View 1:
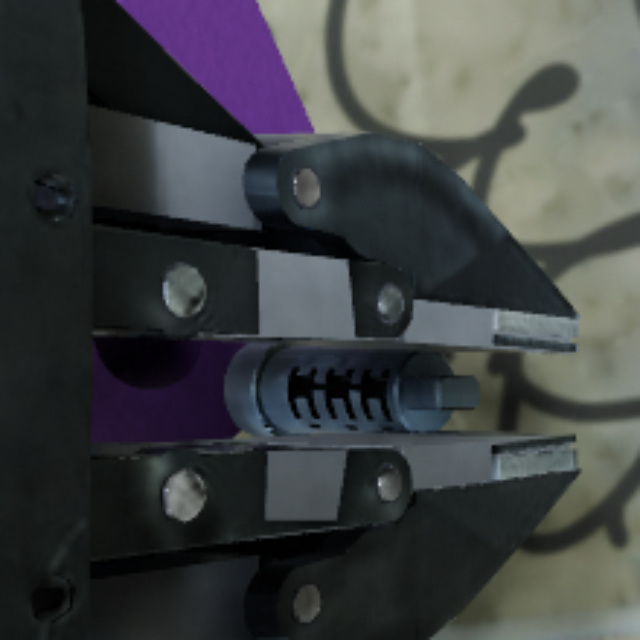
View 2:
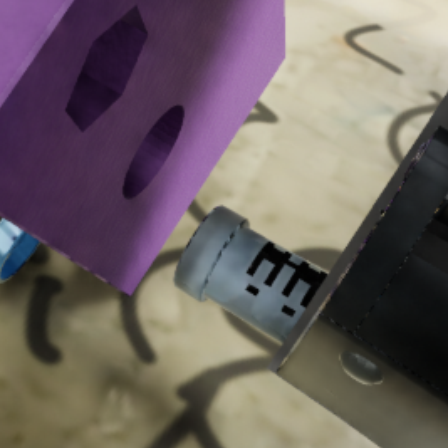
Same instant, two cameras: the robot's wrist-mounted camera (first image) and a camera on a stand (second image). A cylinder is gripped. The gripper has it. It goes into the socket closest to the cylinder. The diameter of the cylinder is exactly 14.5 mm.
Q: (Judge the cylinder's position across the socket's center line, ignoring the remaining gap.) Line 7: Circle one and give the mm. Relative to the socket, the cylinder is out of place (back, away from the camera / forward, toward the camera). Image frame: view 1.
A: Back, away from the camera, 4.2 mm
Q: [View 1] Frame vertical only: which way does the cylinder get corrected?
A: Toward the top
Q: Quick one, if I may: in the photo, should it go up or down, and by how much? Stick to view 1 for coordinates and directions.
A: Up, 8.1 mm
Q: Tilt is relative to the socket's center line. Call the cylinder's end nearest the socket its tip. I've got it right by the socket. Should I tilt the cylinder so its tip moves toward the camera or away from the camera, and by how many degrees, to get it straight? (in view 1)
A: Tip toward the camera, 2°
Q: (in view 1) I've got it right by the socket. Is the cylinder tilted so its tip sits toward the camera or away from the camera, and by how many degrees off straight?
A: Tip away from the camera, 2°
